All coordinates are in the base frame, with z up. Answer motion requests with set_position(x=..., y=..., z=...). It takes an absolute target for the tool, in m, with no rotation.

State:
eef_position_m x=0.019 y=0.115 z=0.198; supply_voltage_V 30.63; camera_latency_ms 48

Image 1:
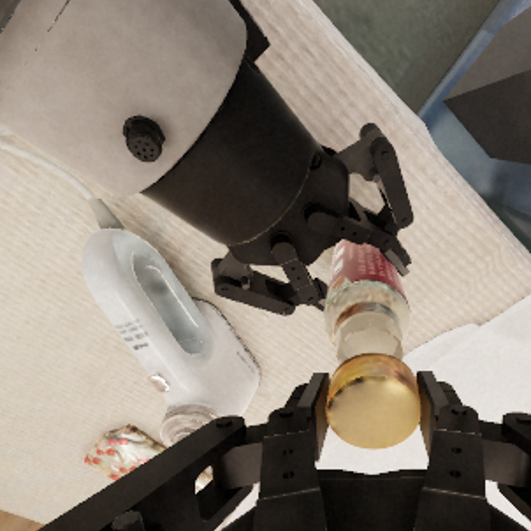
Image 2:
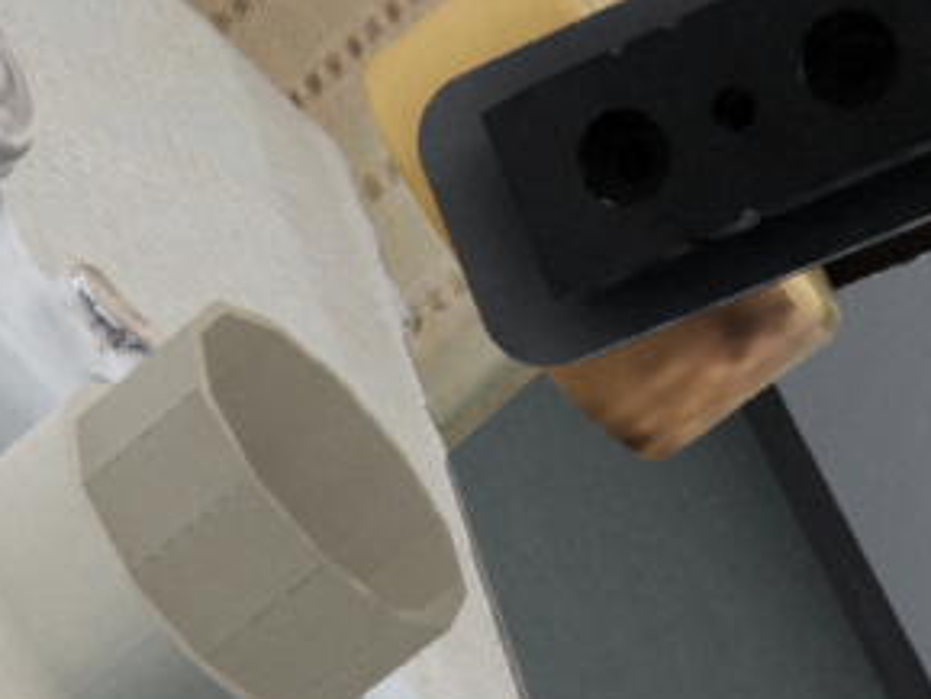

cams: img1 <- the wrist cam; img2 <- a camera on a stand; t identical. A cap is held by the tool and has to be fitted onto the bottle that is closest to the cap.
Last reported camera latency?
48 ms

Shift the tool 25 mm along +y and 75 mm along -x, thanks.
set_position(x=-0.056, y=0.140, z=0.198)
